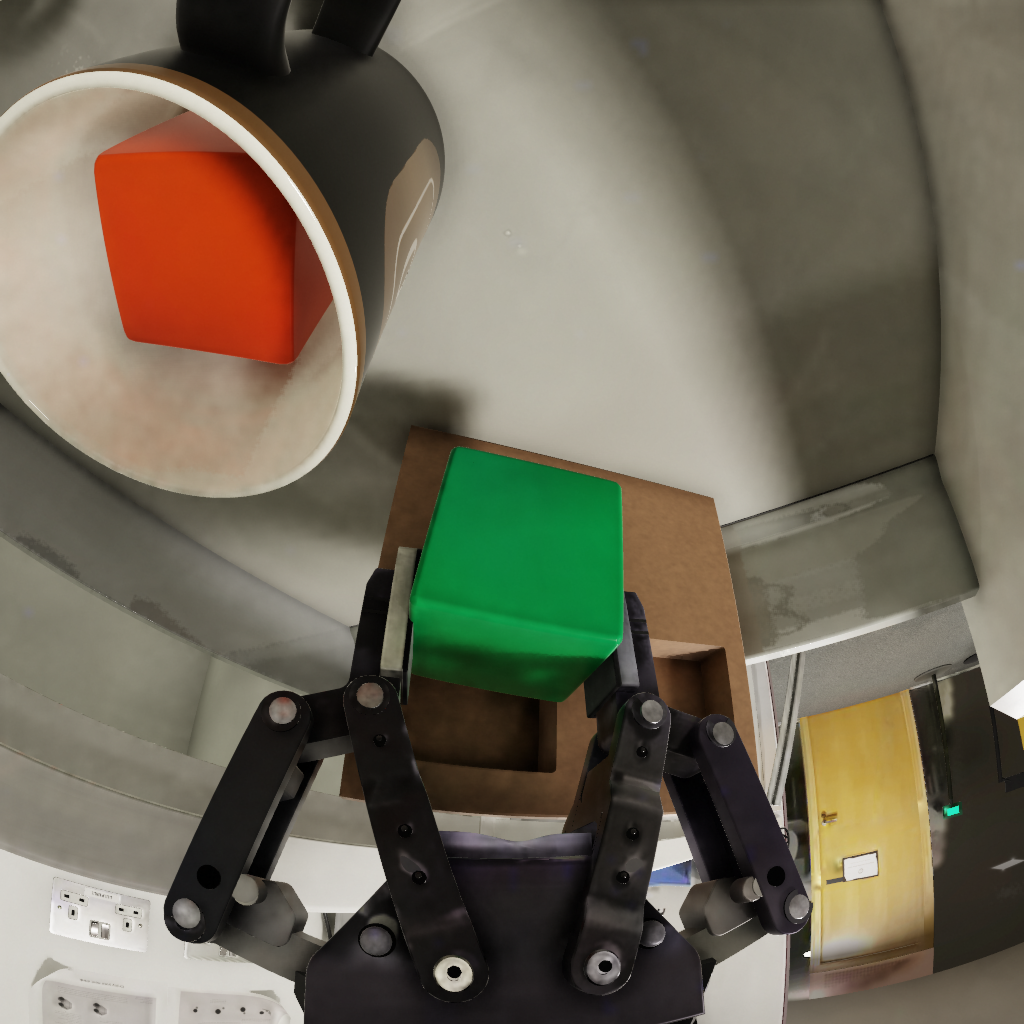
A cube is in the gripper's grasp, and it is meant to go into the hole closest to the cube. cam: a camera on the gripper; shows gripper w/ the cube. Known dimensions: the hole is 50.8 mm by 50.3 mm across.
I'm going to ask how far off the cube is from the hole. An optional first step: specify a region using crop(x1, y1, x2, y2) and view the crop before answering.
crop(220, 430, 690, 900)
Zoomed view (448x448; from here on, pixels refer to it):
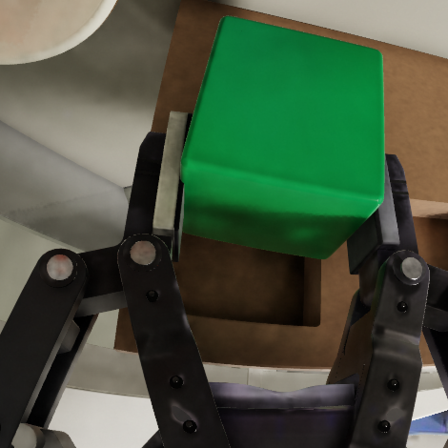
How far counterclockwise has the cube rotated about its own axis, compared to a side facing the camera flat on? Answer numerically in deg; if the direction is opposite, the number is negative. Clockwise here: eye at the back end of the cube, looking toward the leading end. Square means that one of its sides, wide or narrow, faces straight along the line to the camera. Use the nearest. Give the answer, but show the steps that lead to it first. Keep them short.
Across its leading end, its midline runs from (194, 166) to (333, 194)
Square to the camera, that would run from (197, 155) to (331, 205)
So it's rolled about 10° counterclockwise
=> 10
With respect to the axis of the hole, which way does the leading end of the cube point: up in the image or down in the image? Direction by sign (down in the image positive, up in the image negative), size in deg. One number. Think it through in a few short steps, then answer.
Leading end at (264, 181)
30 mm back along its center line: (280, 137)
If it were straight, that would be at (290, 142)
The difference has a component of 3.9 px up in the image
At about 3.05 px/mm, that's 3.9 / 3.05 = 1.3 mm
Its back end leans asin(1.3 / 30) = 2° that way, so its leading end points down in the image
=> 2
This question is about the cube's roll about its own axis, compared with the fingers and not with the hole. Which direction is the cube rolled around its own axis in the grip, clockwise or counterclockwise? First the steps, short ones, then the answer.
Across its leading end, its midline runs from (194, 166) to (333, 194)
Square in the fingers, that would run from (192, 174) to (333, 186)
So it's rolled about 7° clockwise
=> clockwise
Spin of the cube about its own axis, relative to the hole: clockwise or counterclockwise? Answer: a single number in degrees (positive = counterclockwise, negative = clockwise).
-5
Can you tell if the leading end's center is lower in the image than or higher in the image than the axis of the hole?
higher
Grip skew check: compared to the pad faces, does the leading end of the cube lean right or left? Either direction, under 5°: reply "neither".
neither
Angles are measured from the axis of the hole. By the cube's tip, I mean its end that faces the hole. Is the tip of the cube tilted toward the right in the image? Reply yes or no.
yes
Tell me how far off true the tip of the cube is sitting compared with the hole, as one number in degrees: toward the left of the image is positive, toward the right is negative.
-6°
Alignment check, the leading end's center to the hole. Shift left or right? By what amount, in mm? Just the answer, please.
3.6 mm left
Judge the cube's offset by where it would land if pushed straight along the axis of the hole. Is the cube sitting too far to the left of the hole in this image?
No
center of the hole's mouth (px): (249, 246)
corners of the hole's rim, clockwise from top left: (184, 164), (322, 187), (320, 327), (163, 311)
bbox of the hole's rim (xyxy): [163, 164, 322, 327]
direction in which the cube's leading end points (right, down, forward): [-0.18, 0.60, 0.78]
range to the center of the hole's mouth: 16.0 cm
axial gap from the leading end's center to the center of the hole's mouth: 4.2 mm
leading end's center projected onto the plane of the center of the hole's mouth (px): (261, 185)
